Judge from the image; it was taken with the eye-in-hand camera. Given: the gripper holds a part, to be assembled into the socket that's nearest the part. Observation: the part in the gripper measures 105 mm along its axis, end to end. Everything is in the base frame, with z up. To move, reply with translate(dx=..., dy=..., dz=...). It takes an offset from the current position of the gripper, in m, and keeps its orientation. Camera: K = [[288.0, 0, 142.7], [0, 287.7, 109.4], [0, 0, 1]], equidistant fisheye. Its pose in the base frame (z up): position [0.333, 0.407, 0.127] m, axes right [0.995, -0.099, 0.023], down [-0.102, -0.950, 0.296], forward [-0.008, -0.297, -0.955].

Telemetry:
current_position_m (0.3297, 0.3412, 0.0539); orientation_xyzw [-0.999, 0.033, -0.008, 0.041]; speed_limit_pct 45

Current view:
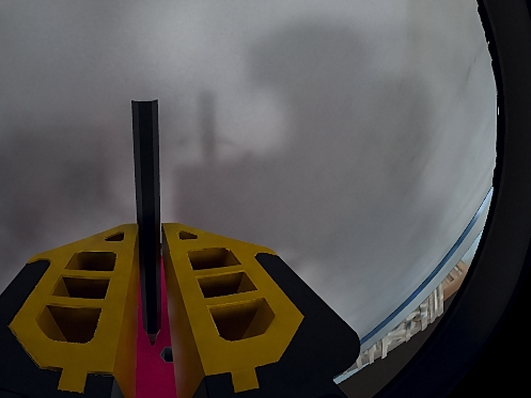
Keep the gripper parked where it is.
translate(dx=0.0000, dy=0.0000, dz=0.0000)

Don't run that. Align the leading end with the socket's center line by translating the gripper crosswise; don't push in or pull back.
translate(dx=0.0077, dy=-0.0006, dz=0.0035)
